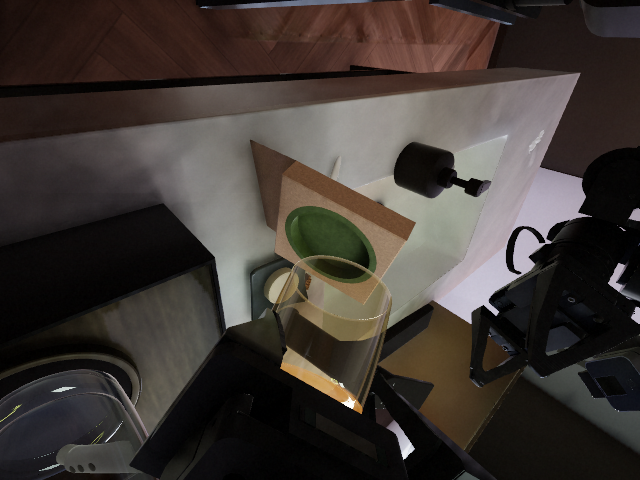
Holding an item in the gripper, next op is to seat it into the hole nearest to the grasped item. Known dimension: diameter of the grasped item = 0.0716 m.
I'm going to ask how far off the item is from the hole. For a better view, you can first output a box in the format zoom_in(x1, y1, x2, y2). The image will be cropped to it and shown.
zoom_in(200, 120, 520, 440)
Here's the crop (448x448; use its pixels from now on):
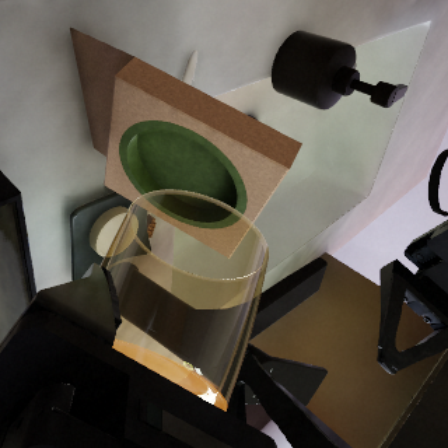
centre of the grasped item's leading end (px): [195, 238]
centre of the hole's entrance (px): [179, 179]
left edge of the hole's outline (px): [128, 145]
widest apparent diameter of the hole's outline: 125 px
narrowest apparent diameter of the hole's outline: 73 px
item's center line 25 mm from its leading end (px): [179, 283]
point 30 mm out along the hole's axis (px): [153, 215]
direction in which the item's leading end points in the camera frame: [0.33, -0.70, 0.64]
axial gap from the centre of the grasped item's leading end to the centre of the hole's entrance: 39.4 mm
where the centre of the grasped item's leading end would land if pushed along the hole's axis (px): [227, 184]

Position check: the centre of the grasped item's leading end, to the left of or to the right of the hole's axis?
right

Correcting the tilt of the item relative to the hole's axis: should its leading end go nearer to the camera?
yes

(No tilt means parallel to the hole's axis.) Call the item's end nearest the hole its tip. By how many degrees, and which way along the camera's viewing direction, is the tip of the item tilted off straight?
3° away from the camera

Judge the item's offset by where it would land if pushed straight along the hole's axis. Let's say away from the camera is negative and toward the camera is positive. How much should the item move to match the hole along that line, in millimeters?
-20.2 mm

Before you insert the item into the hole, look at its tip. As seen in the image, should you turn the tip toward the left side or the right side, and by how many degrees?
The right side, 9 degrees
